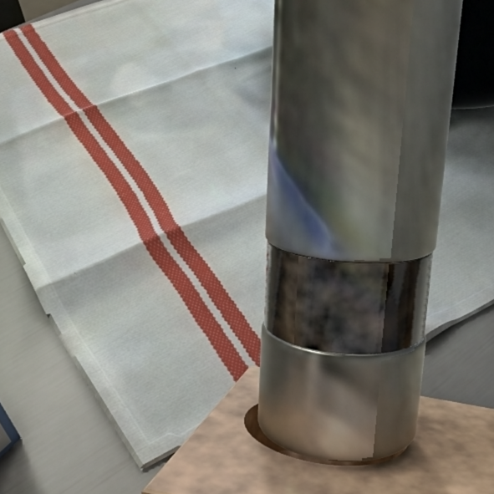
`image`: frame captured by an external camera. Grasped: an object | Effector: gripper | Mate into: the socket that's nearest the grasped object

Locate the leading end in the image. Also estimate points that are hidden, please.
(336, 424)

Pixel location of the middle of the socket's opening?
(325, 427)

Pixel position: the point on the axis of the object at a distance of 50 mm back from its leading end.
(346, 284)

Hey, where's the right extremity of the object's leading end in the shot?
(415, 432)

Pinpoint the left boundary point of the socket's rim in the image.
(244, 415)

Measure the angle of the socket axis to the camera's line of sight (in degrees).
67 degrees

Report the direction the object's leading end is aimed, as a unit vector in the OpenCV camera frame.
[-0.05, 0.95, 0.30]

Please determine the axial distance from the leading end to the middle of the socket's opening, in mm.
2.1 mm

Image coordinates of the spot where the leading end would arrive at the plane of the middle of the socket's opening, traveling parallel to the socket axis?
(335, 430)

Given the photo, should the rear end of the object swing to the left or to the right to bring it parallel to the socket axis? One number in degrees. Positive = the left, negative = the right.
-3

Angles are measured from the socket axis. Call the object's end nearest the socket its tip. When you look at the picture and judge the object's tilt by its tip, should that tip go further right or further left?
The tip should go further left.

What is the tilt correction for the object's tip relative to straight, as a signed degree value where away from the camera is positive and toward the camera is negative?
-3°

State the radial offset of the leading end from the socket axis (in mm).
3.9 mm
